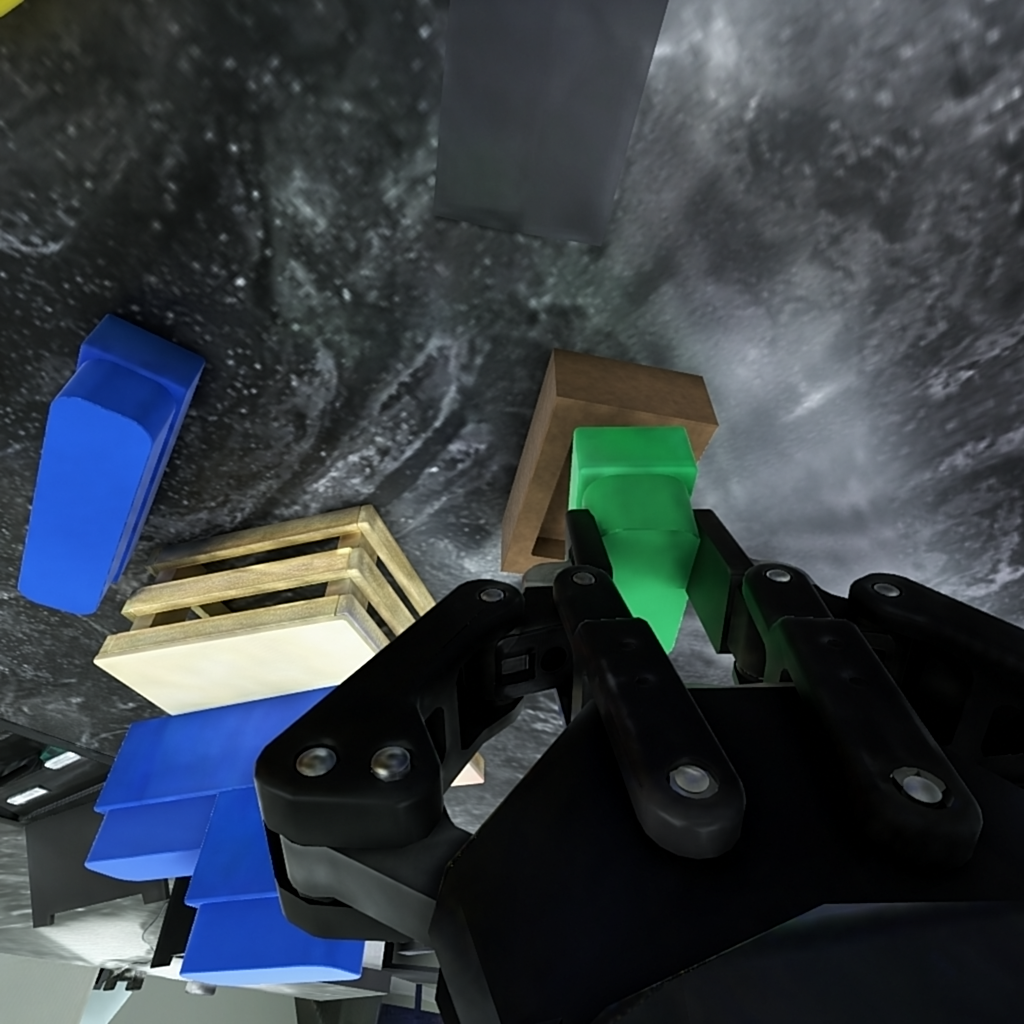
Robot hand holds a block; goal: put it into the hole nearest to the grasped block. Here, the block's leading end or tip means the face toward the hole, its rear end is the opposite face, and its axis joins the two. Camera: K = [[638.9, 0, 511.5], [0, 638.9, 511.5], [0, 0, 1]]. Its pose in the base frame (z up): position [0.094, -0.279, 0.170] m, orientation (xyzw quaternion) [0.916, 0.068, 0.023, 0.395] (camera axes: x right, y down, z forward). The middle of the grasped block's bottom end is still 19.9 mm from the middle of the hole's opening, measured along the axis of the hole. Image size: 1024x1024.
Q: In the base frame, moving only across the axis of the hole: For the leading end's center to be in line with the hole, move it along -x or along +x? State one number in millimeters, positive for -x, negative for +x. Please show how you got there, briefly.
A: Move right ≈ -8.2 mm, along [0.94, 0.33, 0.00]
Move to the far side ≈ 19.8 mm, along [0.33, -0.94, 0.00]
x: -8.2 × 0.94 + 19.8 × 0.33 = -1.2 mm
Final answer: 1.2
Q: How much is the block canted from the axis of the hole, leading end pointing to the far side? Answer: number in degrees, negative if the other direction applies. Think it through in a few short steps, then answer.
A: Leading end at [618, 506]
30 mm back along its center line: [630, 580]
If it were straight, that would be at [629, 582]
The difference has a component of 1.4 px to the near side
At about 2.12 px/mm, that's 1.4 / 2.12 = 0.7 mm
Its rear end leans asin(0.7 / 30) = 1° that way, so its leading end points to the far side
Final answer: 1
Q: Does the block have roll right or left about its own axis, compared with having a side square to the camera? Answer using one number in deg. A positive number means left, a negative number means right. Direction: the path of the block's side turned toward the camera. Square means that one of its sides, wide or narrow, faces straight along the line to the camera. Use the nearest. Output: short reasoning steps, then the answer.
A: Across its leading end, its midline runs from [568, 506] to [668, 505]
Square to the camera, that would run from [569, 514] to [668, 498]
So it's rolled about 13° right
Final answer: -13
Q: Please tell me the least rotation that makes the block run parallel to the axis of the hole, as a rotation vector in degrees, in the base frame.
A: [1, 0, 0]
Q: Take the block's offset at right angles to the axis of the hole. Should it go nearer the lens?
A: No
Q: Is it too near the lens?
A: Yes
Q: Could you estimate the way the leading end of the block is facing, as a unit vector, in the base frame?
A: [-0.01, -0.03, -1.00]
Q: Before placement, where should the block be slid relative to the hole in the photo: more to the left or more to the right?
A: It should be slid more to the left.
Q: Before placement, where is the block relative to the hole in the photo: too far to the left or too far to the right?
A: It's too far to the right.
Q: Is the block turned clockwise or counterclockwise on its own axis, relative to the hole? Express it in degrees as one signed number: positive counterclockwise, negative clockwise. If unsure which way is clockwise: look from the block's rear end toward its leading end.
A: 13
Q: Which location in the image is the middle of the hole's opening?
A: [593, 506]
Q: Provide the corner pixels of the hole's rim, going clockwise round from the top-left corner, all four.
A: [575, 431], [669, 448], [608, 566], [530, 555]
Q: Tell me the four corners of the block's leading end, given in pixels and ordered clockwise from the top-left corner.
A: [574, 426], [686, 425], [653, 569], [564, 570]
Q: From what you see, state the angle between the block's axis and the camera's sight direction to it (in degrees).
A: 45 degrees
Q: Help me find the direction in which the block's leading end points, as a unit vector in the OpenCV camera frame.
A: [0.00, -0.71, 0.71]
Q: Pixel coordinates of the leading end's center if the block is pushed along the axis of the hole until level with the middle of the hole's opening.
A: [612, 463]
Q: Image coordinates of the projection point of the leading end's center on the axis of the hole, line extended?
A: [598, 548]
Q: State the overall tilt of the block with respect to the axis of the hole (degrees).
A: 2 degrees
